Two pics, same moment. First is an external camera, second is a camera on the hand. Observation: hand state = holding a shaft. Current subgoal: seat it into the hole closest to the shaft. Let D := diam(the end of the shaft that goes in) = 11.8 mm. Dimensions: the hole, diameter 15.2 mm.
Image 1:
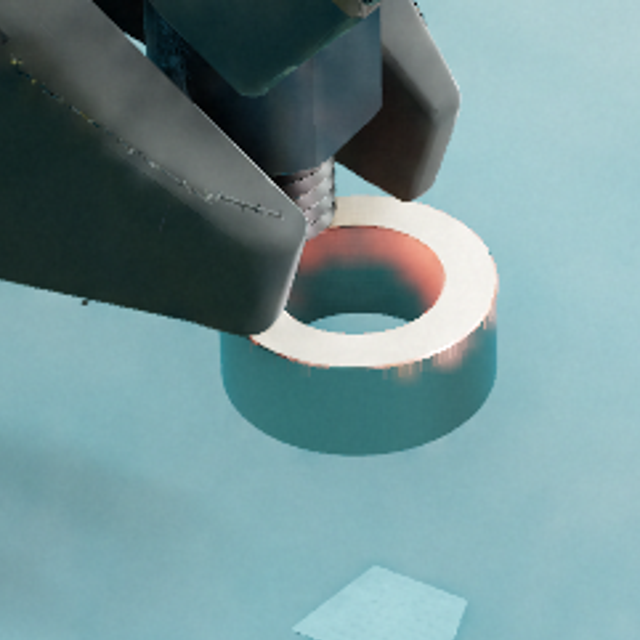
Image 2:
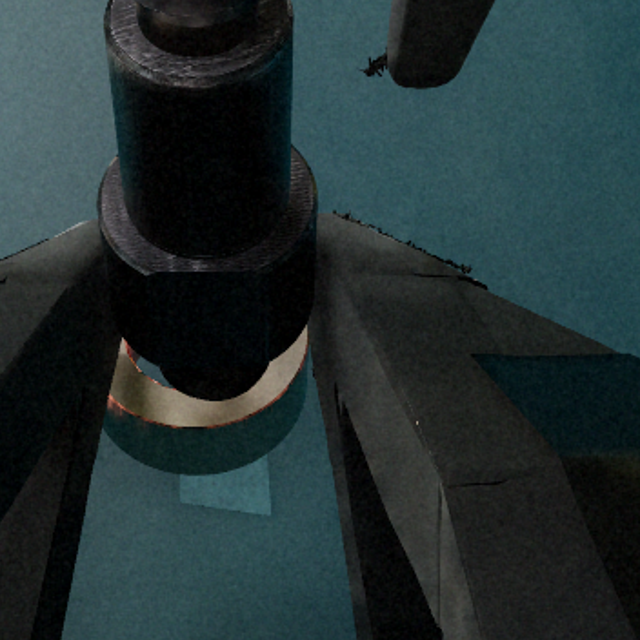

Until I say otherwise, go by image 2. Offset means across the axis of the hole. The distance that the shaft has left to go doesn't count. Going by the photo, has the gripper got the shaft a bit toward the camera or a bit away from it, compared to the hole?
A bit toward the camera, 7.4 mm.
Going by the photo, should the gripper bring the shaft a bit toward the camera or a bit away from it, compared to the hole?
A bit away from the camera, 7.4 mm.
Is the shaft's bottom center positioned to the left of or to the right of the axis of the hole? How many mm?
Right, 1.7 mm
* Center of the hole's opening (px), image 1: (357, 279)
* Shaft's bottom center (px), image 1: (273, 218)
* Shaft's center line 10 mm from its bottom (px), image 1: (270, 125)
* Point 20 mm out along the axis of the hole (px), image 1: (351, 93)
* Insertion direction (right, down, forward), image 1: [0.01, 0.74, 0.67]
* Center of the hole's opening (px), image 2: (195, 331)
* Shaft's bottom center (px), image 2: (212, 360)
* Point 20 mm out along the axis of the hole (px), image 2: (188, 216)
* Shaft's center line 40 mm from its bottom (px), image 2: (199, 89)
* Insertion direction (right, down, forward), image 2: [0.05, 0.51, 0.86]
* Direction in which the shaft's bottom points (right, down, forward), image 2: [0.05, 0.51, 0.86]
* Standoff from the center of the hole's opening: 5.3 mm
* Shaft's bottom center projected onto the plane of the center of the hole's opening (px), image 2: (213, 387)
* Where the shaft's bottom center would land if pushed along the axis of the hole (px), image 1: (275, 265)
